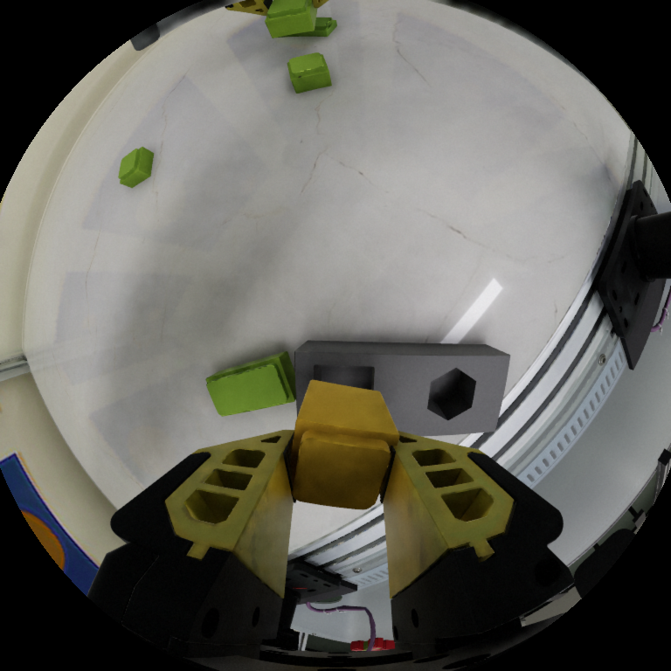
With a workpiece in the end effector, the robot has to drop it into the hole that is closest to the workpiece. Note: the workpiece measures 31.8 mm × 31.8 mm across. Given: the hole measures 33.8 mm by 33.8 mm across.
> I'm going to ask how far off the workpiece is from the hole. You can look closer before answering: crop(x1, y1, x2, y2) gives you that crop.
crop(260, 320, 450, 510)
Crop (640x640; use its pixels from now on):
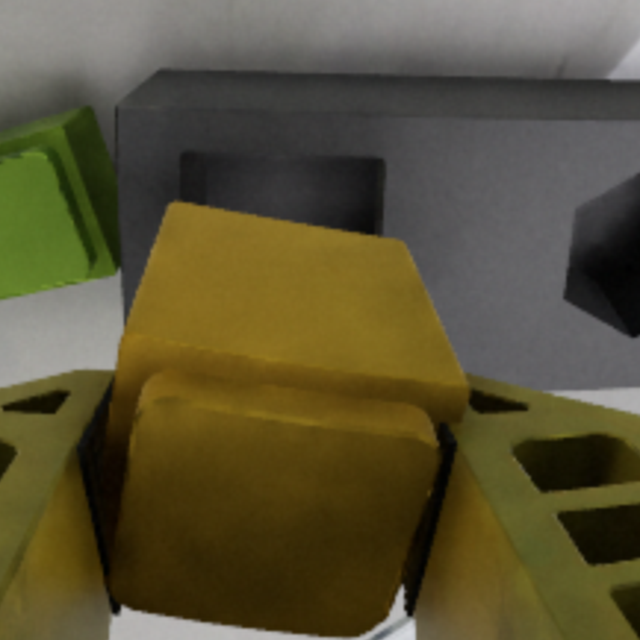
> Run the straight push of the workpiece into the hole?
Not yet. Tilt the workpiece's back end 5 degrees left and 2 degrees away from the camera, pivoting on its leading end. Twist it 10 degrees counterclockwise, as seen from its back end. Then slide it straight in.
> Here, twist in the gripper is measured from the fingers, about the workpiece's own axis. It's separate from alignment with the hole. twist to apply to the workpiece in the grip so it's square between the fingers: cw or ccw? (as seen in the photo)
ccw
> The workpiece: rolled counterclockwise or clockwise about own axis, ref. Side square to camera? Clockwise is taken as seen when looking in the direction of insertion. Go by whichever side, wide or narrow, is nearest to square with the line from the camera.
Clockwise
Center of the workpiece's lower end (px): (266, 328)
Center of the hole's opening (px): (280, 250)
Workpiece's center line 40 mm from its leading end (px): (267, 512)
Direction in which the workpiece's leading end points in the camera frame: [0.01, -0.13, 0.99]
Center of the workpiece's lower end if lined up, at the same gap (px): (263, 331)
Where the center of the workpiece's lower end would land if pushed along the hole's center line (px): (282, 247)
